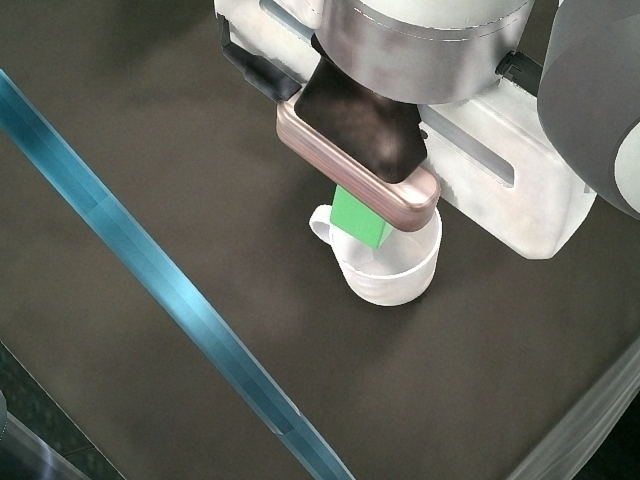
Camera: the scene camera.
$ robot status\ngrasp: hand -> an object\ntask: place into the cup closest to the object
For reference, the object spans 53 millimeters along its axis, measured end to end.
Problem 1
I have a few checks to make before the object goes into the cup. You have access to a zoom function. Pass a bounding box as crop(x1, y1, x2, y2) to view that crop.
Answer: crop(260, 110, 480, 330)
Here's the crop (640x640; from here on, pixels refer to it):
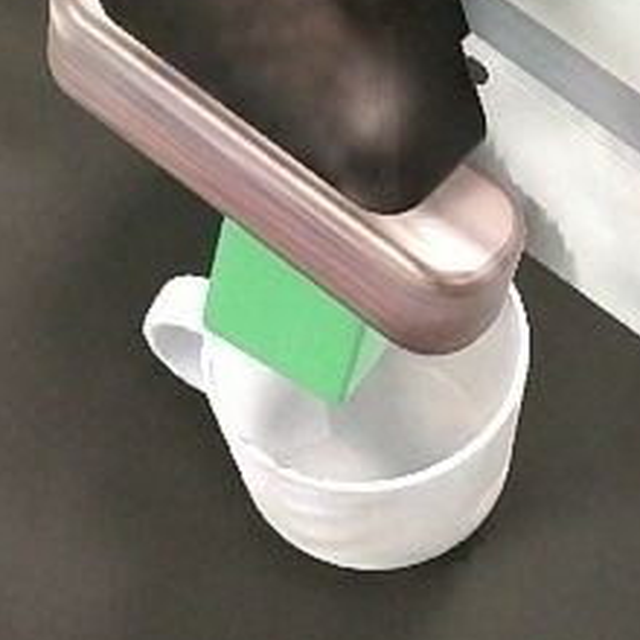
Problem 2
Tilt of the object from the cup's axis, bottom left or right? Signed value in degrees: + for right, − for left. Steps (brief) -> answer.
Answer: Bottom at (310, 315)
10 mm back along its center line: (319, 284)
If it were straight, that would be at (306, 289)
The difference has a component of 12.9 px right
At about 5.36 px/mm, that's 12.9 / 5.36 = 2.4 mm
Its rear end leans asin(2.4 / 10) = 14° that way, so its bottom points left
=> -14
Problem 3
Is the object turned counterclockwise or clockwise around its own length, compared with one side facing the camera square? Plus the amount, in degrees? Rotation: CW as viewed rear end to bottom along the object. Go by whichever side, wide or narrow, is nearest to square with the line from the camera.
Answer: Clockwise, 19°
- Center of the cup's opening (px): (363, 345)
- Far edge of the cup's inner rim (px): (345, 213)
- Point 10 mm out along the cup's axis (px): (360, 320)
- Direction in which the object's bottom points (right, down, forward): [-0.12, 0.56, 0.82]
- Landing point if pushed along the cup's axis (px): (315, 348)
